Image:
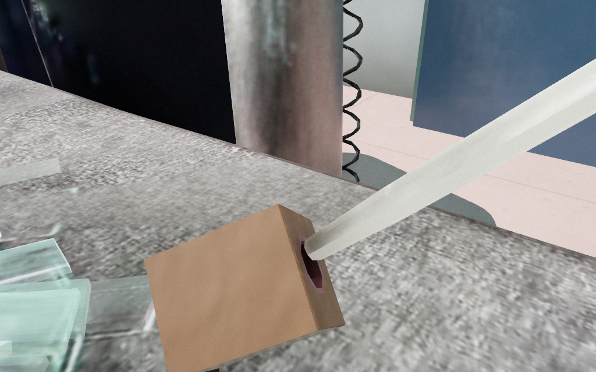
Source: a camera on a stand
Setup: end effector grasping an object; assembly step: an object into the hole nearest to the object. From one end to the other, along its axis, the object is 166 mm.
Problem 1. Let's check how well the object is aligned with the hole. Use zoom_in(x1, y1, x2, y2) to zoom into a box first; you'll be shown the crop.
zoom_in(270, 170, 430, 330)
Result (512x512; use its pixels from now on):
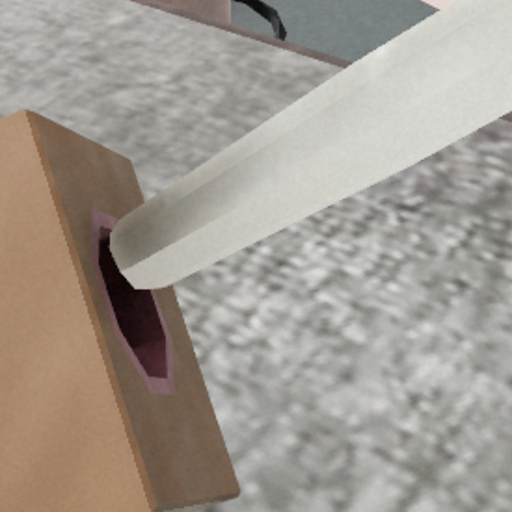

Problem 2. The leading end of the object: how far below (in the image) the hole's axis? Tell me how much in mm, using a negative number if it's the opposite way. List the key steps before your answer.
Leading end at (127, 261), hole at (133, 302)
Gap along the axis ≈ 1.7 mm
Pushed straight in, it lands at (111, 268)
Its miss has a component of 39.8 px up in the image
Scale that way ≈ 10.81 px/mm
Offset = 39.8 / 10.81 = 3.7 mm
Final answer: -3.7

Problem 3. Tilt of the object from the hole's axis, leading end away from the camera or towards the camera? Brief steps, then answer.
If it were straight, the object would be seen about 75° from end-on
It's seen about 70° from end-on
Its tail end leans 75 - 70 = 5° towards the camera, so its leading end points away from the camera
Final answer: Away

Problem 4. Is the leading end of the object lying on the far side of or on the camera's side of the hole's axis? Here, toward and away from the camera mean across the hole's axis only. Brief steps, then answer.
Leading end at (127, 261), hole at (133, 302)
Gap along the axis ≈ 1.7 mm
Pushed straight in, it lands at (111, 268)
Its miss has a component of 9.0 px towards the camera
Scale that way ≈ 2.82 px/mm
Offset = 9.0 / 2.82 = 3.2 mm
Final answer: Camera's side

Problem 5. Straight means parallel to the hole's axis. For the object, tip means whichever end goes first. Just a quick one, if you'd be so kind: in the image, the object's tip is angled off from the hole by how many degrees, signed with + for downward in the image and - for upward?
+9°

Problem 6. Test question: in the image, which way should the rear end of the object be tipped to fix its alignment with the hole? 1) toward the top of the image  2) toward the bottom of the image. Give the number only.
2

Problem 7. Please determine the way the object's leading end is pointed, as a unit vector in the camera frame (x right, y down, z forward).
[-0.80, 0.51, 0.30]

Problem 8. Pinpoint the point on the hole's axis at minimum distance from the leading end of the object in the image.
(149, 296)
